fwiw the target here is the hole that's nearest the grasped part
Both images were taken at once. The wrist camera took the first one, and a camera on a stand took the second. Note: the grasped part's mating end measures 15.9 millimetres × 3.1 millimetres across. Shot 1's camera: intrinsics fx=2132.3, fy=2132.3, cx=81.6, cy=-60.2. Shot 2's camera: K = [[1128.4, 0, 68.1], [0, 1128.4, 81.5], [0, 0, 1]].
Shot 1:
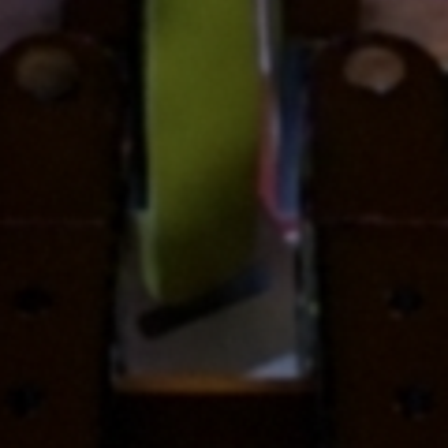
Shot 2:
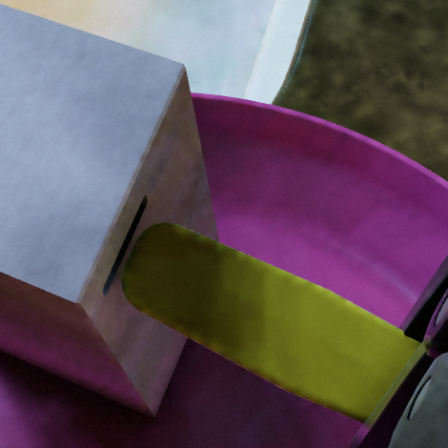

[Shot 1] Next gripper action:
Swing the grasped part's rear end 7° towards the camera, pivoting on its leading end. Roll it 8° clockwise, as seen from its rear end. Move the grasped part 1.7 mm towards the camera. Then slide it straight in.
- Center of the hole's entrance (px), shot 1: [204, 302]
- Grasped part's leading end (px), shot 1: [201, 286]
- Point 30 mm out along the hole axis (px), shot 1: [197, 142]
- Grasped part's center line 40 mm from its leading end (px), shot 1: [198, 30]
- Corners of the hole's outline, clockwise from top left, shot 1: [131, 317], [260, 263], [276, 287], [146, 342]
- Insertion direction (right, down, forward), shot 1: [0.06, 0.68, 0.73]
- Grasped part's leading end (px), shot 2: [130, 253]
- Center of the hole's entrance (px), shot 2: [125, 244]
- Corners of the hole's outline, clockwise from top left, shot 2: [145, 192], [148, 201], [105, 297], [101, 291]
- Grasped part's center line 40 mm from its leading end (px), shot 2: [376, 375]
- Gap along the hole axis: 0.8 mm
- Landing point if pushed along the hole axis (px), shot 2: [125, 251]
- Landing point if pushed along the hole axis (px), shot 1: [201, 289]
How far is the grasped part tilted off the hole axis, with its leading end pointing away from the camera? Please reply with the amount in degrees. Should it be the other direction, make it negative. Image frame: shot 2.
-5
